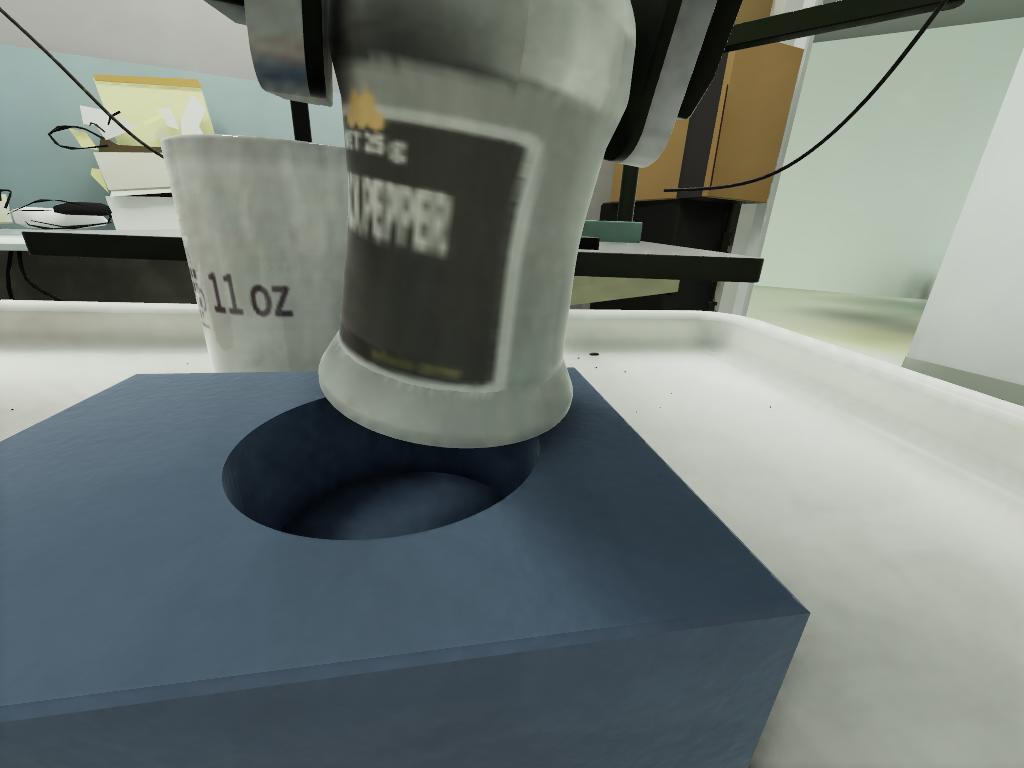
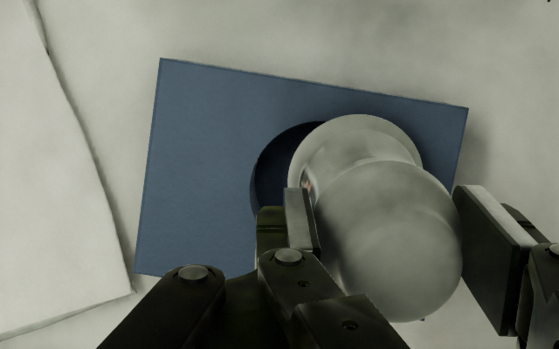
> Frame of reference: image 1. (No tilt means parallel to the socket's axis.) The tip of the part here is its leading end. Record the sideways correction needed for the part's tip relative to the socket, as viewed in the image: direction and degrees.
Right, 5°
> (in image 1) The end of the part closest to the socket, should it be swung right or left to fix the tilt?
It should be swung right.
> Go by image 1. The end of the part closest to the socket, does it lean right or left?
It leans left.
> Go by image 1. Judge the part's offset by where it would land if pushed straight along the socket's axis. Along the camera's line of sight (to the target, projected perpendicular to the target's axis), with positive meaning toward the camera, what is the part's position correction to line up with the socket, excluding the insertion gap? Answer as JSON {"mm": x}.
{"mm": 7.1}
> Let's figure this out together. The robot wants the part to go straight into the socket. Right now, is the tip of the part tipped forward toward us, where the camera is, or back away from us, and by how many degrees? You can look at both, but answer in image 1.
Back away from us, 7 degrees.
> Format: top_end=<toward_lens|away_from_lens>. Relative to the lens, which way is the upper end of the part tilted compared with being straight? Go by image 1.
top_end=toward_lens
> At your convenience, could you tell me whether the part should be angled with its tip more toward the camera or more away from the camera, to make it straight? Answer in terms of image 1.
Toward
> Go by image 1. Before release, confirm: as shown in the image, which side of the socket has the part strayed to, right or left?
Right
